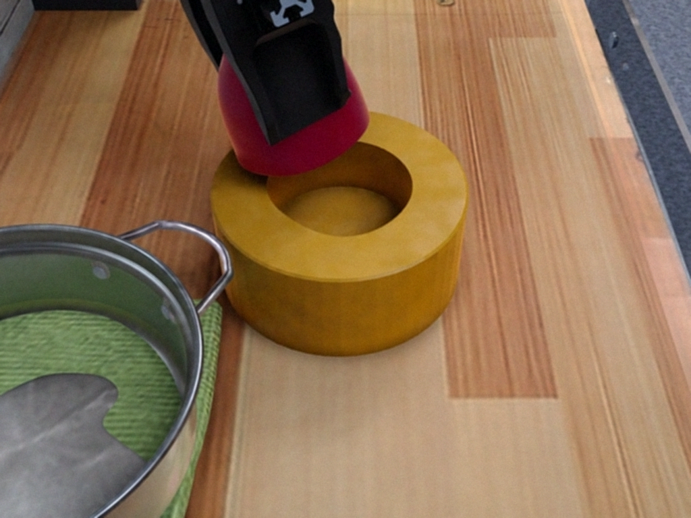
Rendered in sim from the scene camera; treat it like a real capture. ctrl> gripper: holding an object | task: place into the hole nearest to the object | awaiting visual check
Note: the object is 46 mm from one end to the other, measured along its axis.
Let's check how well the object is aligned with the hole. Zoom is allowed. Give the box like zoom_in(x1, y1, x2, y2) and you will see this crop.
zoom_in(160, 0, 480, 320)
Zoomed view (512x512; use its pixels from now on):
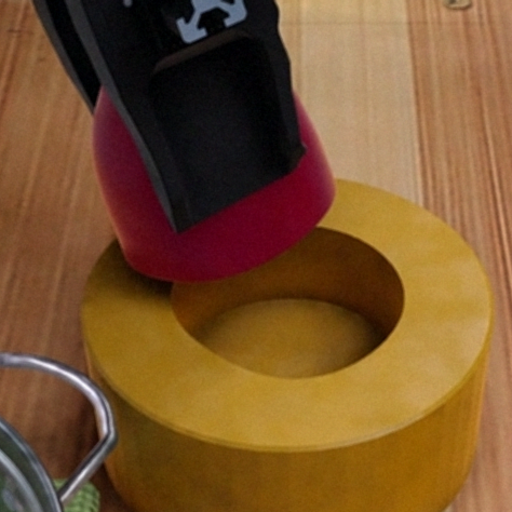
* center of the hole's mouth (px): (287, 296)
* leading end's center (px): (229, 221)
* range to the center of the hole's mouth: 25.2 cm
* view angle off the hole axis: 48 degrees
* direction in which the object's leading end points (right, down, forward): [0.31, 0.76, 0.57]
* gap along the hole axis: 7.5 mm
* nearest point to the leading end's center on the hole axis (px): (287, 265)
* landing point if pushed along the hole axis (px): (231, 252)

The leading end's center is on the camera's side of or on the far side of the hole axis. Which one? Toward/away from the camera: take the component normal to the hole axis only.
far side

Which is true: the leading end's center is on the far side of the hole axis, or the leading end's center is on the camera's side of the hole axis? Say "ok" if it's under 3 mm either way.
far side

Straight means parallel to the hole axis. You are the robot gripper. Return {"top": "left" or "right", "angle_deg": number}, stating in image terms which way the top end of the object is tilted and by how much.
{"top": "left", "angle_deg": 18}

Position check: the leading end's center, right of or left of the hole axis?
left

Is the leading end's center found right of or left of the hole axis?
left

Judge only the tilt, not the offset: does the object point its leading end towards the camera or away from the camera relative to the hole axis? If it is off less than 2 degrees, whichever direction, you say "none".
towards

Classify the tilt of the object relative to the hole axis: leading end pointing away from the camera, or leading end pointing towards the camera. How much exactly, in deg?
11 degrees towards
